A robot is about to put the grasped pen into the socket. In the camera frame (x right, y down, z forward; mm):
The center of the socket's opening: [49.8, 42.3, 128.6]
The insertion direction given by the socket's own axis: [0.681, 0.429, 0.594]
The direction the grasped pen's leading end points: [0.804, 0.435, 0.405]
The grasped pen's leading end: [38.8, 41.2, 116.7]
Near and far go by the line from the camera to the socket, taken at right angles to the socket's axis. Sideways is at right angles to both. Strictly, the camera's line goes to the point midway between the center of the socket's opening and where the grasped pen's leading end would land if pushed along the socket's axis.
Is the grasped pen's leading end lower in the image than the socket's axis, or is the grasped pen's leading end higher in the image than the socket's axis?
Lower
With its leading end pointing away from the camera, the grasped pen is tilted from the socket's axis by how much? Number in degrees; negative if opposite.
-13
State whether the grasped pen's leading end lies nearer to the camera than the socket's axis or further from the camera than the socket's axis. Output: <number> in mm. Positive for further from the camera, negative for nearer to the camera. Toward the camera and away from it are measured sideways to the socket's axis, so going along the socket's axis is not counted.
-2.8
